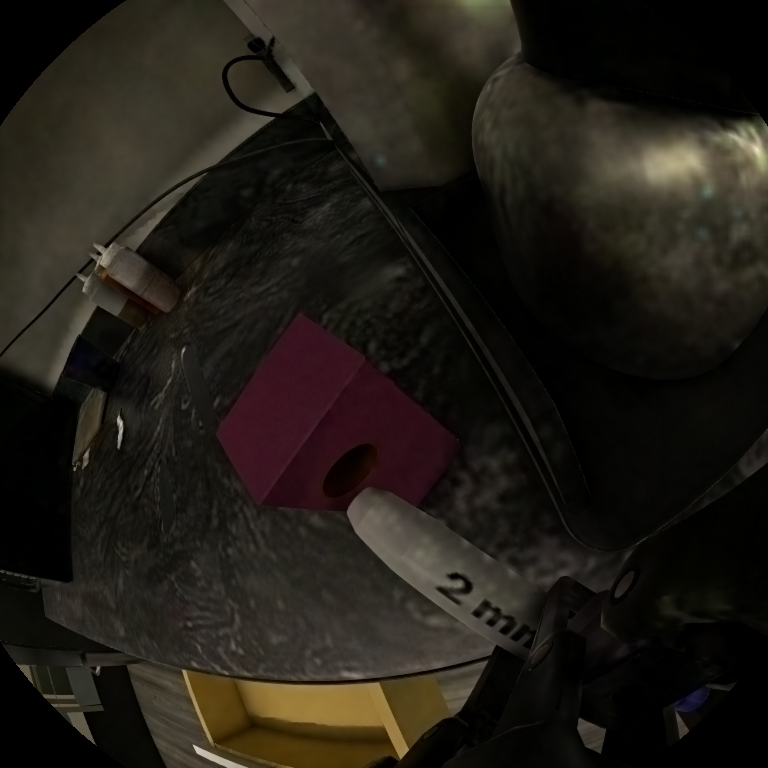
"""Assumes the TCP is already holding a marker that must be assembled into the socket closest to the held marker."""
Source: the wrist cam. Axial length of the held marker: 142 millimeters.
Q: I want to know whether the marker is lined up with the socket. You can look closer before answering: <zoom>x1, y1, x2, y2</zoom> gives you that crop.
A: <zoom>270, 420, 550, 700</zoom>
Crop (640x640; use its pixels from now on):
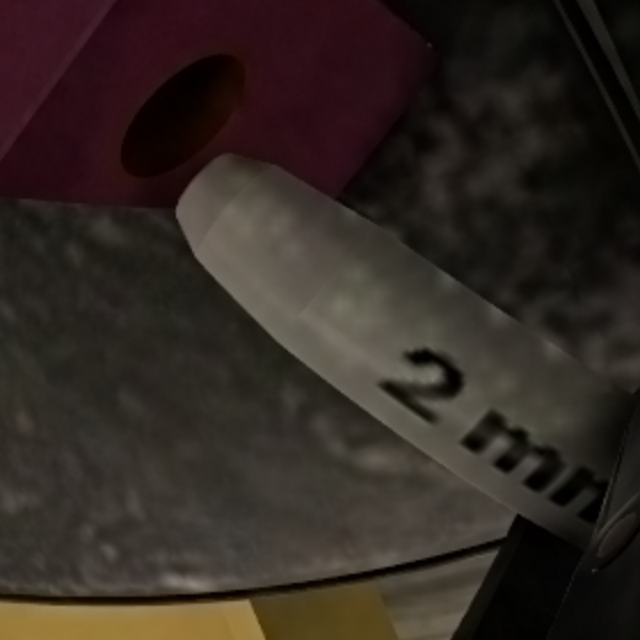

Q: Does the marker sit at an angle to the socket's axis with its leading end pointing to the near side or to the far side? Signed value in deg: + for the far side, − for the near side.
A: -7.3

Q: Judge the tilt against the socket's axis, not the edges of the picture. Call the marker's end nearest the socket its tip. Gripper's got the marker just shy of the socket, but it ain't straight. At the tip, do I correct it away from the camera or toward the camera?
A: Away

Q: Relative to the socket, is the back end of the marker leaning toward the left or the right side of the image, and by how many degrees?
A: Toward the right side, 6.1 degrees

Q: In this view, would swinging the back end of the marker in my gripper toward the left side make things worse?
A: No

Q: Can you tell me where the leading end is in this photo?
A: (201, 184)

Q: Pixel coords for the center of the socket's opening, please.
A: (185, 118)

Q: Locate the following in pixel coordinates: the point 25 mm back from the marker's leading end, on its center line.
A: (359, 305)

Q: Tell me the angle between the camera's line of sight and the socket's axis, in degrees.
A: 61.8°

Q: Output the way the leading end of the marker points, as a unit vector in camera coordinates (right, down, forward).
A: [-0.77, -0.48, 0.42]

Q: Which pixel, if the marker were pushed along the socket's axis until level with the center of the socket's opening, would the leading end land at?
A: (158, 139)
